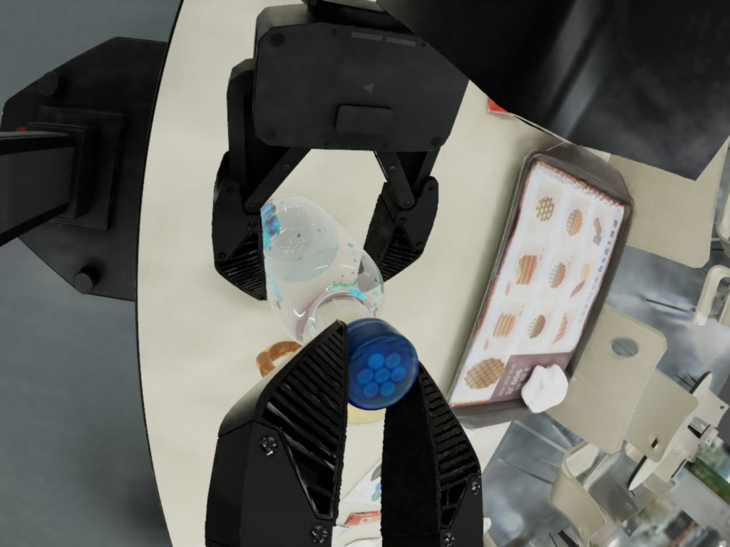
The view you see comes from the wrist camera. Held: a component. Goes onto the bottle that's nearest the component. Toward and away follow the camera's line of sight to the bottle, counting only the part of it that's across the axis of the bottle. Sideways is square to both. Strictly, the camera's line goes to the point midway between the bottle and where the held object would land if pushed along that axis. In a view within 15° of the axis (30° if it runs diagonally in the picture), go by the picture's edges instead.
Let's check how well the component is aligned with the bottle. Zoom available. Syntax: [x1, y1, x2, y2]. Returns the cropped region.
[260, 270, 420, 430]
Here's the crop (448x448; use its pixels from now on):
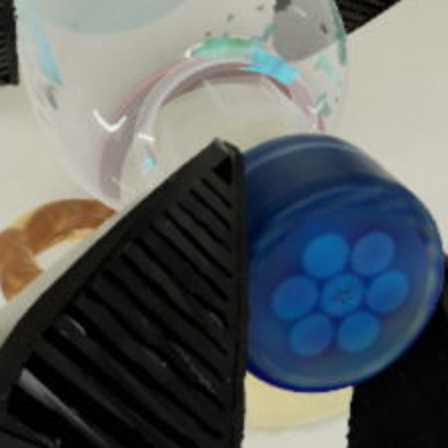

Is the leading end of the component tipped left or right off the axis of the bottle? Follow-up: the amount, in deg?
left, 6°

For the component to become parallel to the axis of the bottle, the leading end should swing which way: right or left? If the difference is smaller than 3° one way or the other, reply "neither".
right

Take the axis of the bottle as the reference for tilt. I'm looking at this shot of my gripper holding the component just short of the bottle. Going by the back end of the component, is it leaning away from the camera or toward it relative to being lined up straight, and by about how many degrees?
Toward the camera, 5°

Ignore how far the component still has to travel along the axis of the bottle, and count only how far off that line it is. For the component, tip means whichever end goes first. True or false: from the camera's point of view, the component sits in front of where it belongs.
True
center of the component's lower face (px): (290, 239)
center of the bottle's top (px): (253, 177)
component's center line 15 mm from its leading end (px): (337, 289)
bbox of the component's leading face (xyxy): [179, 132, 392, 338]
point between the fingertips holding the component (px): (311, 197)
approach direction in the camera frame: [-0.32, -0.35, 0.88]
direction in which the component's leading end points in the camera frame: [-0.38, -0.22, 0.90]
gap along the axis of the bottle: 25.2 mm
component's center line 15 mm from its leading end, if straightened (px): (329, 303)
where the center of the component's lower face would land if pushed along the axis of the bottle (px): (238, 153)
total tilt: 8°
